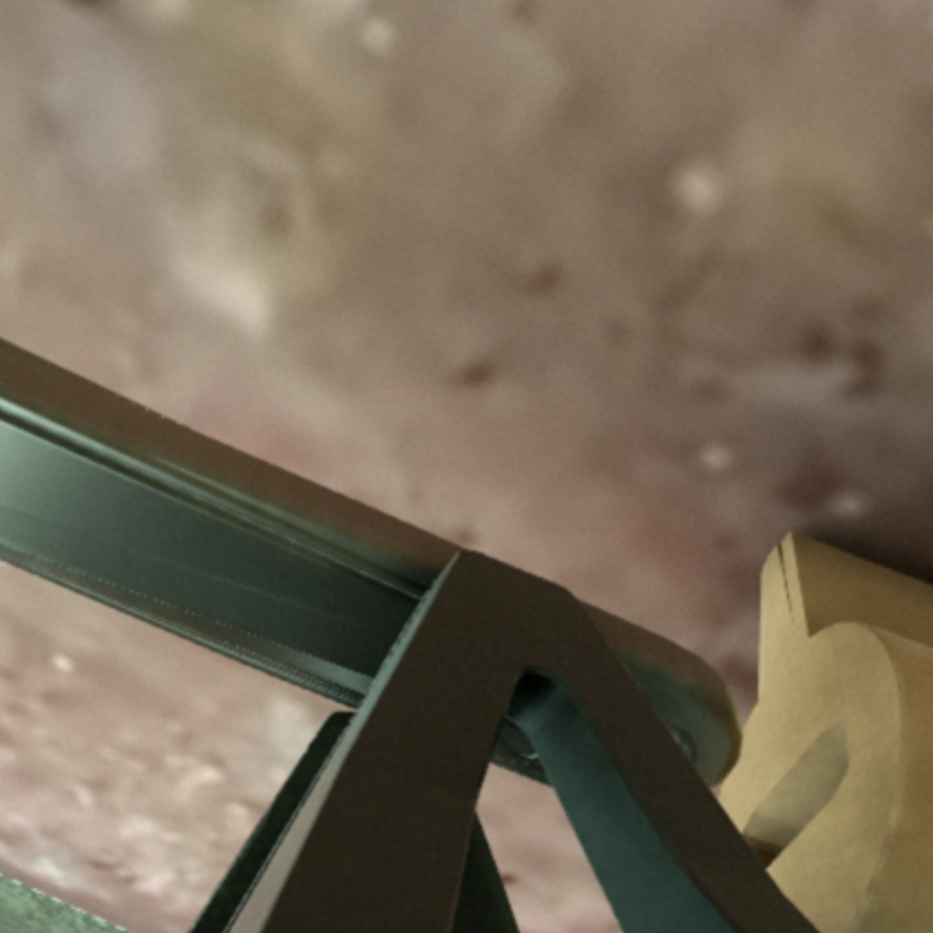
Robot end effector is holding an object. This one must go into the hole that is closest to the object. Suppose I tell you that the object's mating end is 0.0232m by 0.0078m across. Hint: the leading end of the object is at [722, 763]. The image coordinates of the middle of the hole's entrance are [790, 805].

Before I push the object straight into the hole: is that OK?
Not yet. Swing the object's rear end 2.7° toward the bottom of the picture and 14.6° away from the viewer, pivoting on its leading end. Turn it 2.1° clockwise, as seen from its rear end. Shift the object 2 mm toward the bottom of the picture and 2 mm away from the viewer. Then guide it straight in.
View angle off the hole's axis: 66.0°
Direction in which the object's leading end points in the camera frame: [0.85, 0.41, 0.33]
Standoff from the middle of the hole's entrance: 10 mm
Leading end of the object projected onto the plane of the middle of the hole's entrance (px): [803, 793]
